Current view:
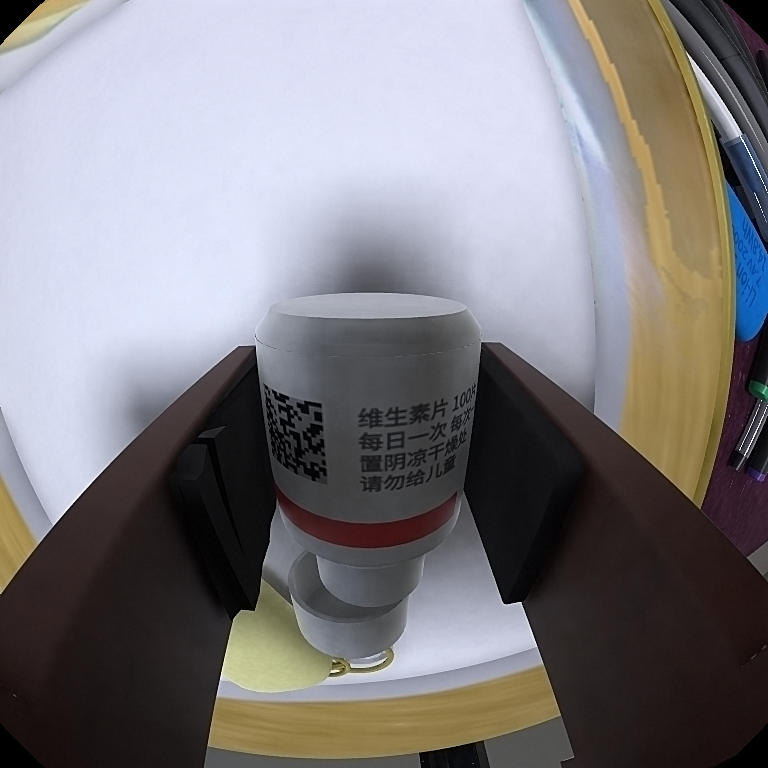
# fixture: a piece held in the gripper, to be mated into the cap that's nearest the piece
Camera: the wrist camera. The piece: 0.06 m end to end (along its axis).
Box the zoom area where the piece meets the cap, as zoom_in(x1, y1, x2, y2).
zoom_in(90, 190, 560, 660)
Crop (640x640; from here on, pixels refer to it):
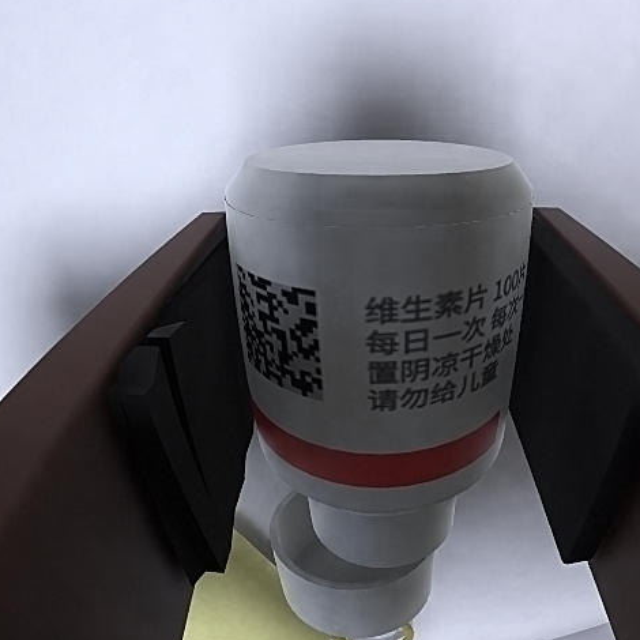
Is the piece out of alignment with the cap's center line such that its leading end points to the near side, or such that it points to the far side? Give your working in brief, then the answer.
Leading end at (382, 511)
50 mm back along its center line: (379, 232)
If it were straight, that would be at (378, 225)
The difference has a component of 6.1 px to the near side
At about 1.71 px/mm, that's 6.1 / 1.71 = 3.6 mm
Its tail end leans asin(3.6 / 50) = 4° that way, so its leading end points to the far side
Answer: Far side
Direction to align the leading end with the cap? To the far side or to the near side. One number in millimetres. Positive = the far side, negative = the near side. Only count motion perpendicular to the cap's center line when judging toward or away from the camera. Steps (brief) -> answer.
Leading end at (382, 511), cap at (352, 524)
Gap along the axis ≈ 4.6 mm
Pushed straight in, it lands at (382, 528)
Its miss has a component of 4.7 px to the near side
Scale that way ≈ 3.9 px/mm
Offset = 4.7 / 3.9 = 1.2 mm
Answer: 1.2
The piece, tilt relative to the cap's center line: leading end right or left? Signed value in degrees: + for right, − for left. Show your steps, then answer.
Leading end at (382, 511)
50 mm back along its center line: (379, 232)
If it were straight, that would be at (378, 225)
The difference has a component of 0.6 px left
At about 7.93 px/mm, that's 0.6 / 7.93 = 0.1 mm
Its tail end leans asin(0.1 / 50) = 0° that way
Answer: 0
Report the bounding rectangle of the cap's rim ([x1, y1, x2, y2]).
[276, 476, 428, 583]
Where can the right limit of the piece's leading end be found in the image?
(452, 506)
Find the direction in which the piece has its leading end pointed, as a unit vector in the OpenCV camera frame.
[-0.01, 0.94, 0.35]
